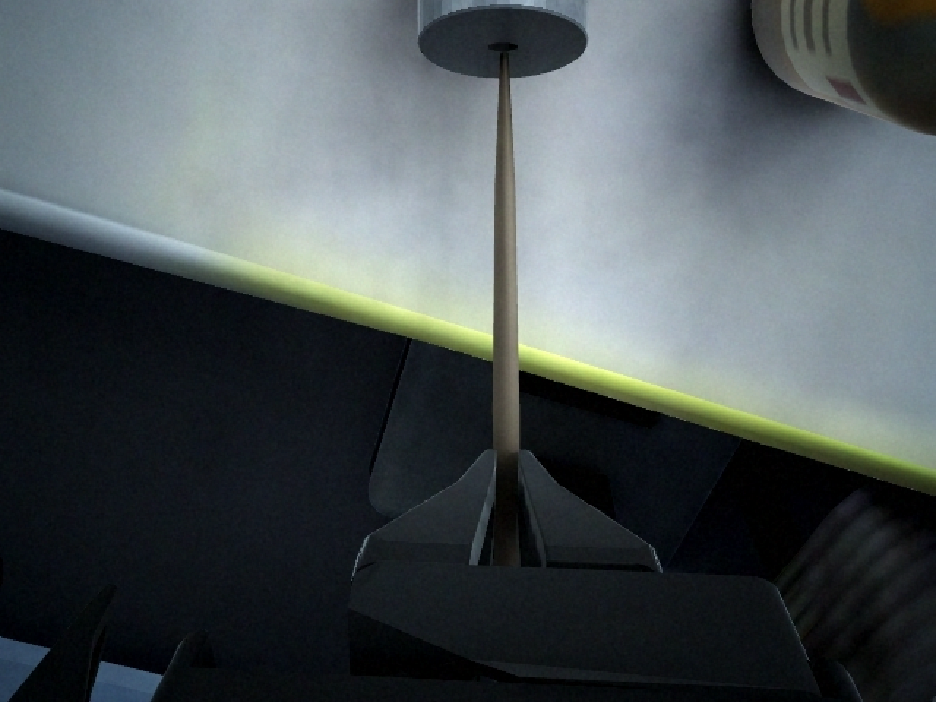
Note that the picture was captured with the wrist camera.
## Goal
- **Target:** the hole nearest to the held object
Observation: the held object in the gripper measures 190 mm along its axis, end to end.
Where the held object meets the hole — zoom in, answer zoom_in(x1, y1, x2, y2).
zoom_in(440, 10, 610, 180)
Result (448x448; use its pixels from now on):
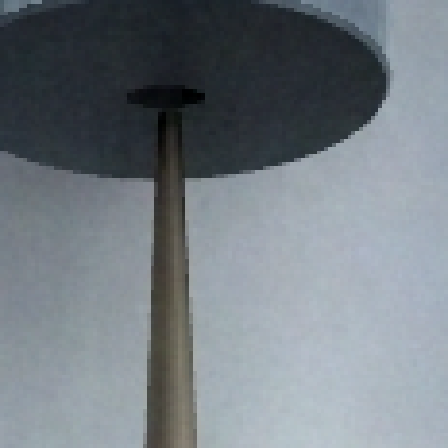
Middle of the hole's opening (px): [164, 97]
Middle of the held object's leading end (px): [169, 115]
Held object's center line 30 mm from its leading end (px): [170, 419]
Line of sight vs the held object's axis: 73 degrees
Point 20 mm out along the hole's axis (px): [162, 299]

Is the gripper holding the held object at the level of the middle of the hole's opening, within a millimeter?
Yes
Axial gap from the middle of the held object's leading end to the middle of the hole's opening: 0.6 mm
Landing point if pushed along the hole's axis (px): [169, 109]
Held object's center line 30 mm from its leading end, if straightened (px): [166, 414]

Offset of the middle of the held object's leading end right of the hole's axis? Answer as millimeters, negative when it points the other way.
0.5

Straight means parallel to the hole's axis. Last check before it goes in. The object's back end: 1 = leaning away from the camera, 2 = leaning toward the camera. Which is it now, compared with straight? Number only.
1

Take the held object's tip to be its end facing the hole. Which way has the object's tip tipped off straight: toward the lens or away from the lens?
Toward the lens, by 5°.

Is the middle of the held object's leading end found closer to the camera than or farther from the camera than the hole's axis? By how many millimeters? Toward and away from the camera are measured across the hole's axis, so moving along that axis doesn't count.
Farther, 2.9 mm

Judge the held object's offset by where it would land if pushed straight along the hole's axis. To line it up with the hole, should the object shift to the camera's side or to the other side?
the camera's side

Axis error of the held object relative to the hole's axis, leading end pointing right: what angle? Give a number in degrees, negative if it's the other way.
-1
